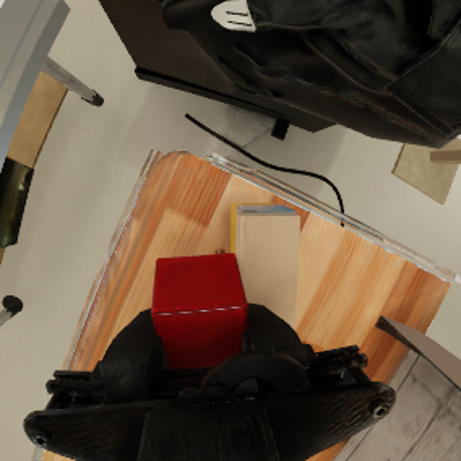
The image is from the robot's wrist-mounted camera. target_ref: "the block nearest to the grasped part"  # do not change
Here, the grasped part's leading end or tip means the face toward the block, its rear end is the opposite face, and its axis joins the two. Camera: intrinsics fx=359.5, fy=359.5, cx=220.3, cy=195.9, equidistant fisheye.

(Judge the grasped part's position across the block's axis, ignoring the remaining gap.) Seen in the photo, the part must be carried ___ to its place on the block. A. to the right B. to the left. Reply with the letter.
A

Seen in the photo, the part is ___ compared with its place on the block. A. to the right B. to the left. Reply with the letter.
B

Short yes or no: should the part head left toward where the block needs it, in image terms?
No

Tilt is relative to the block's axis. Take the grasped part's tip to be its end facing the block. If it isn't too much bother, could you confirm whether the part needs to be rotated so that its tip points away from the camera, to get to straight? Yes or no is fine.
Yes

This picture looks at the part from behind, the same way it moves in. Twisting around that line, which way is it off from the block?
Counterclockwise.
